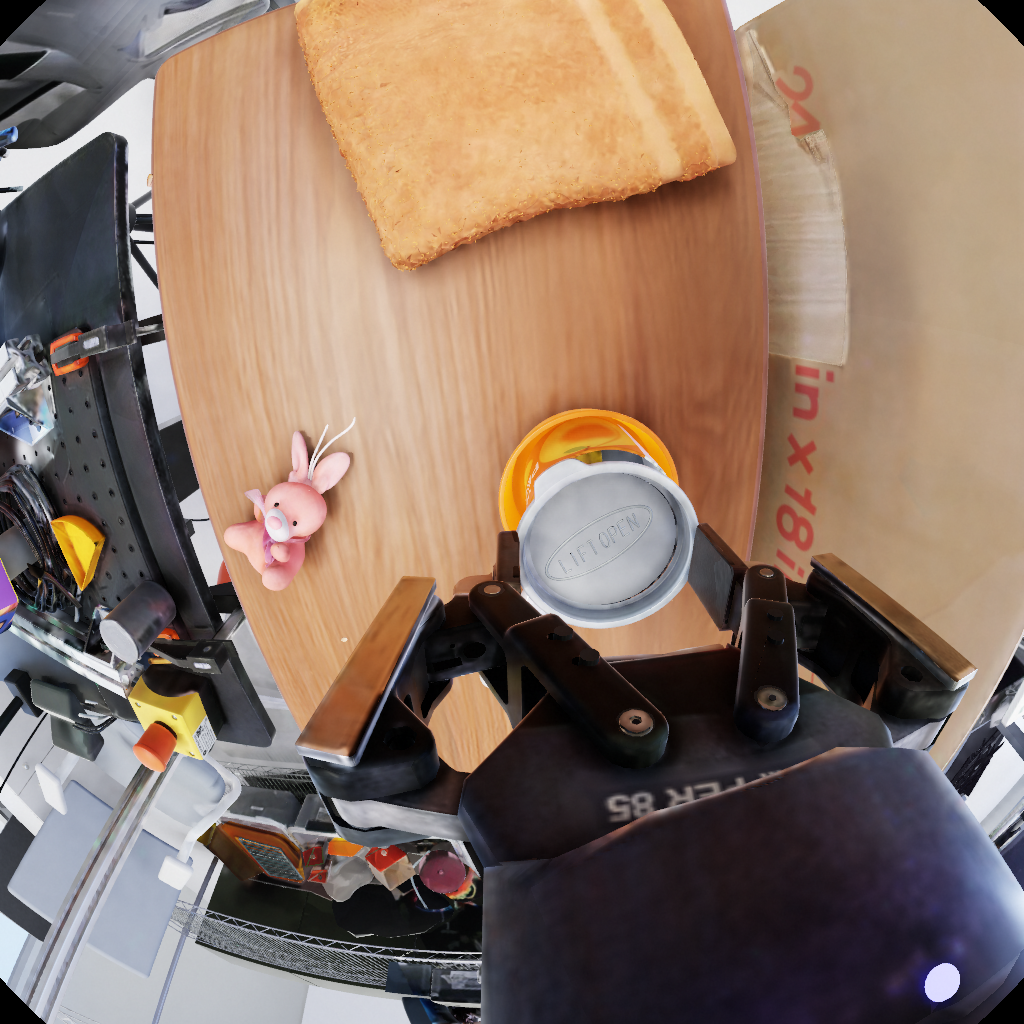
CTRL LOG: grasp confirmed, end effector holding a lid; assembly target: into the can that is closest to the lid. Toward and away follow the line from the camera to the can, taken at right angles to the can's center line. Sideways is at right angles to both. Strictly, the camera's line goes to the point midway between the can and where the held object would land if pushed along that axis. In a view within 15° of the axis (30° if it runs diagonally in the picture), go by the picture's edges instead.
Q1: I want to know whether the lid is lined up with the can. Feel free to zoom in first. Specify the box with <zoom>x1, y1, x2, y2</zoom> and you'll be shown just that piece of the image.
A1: <zoom>420, 380, 750, 710</zoom>
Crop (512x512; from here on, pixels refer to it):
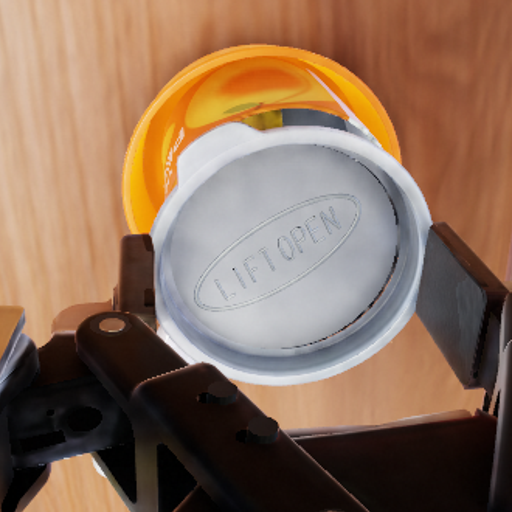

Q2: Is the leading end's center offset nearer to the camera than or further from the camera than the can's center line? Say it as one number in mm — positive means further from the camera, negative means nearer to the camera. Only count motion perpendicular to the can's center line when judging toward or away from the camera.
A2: -5.9

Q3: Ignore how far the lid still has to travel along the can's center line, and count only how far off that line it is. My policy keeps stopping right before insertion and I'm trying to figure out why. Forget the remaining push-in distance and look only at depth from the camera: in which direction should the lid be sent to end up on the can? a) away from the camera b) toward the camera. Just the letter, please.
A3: a

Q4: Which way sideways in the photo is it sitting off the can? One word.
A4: left

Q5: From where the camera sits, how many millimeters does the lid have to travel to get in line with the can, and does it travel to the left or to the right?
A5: 3.0 mm, to the right
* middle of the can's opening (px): (285, 217)
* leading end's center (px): (286, 250)
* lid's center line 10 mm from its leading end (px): (294, 272)
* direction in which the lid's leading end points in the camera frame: [-0.01, -0.42, 0.91]
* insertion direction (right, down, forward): [-0.01, -0.40, 0.91]

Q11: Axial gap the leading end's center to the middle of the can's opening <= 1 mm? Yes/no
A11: no
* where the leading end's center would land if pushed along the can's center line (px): (268, 203)
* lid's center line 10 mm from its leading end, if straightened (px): (294, 271)
